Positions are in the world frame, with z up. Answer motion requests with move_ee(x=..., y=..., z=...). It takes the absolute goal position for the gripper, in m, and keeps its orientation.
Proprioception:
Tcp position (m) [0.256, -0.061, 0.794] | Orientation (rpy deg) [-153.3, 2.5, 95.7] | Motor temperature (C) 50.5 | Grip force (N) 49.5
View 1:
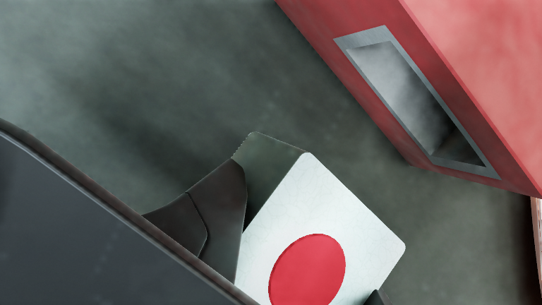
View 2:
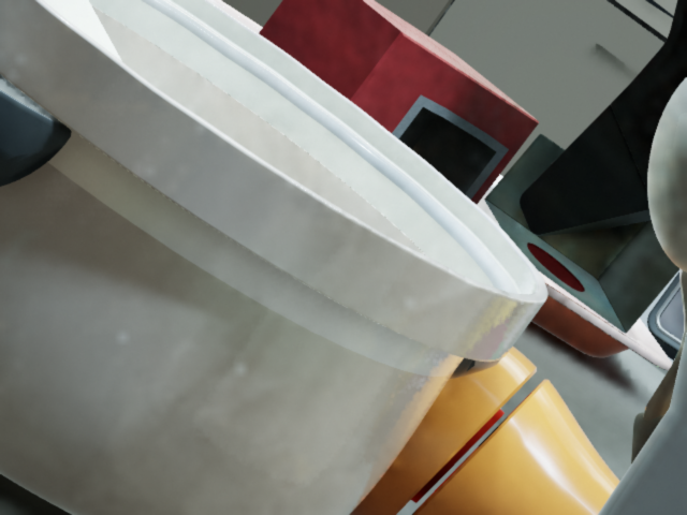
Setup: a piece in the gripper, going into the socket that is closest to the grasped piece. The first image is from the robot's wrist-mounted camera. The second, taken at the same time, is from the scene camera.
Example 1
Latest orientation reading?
[-153.3, 2.5, 95.7]
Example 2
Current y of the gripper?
-0.061
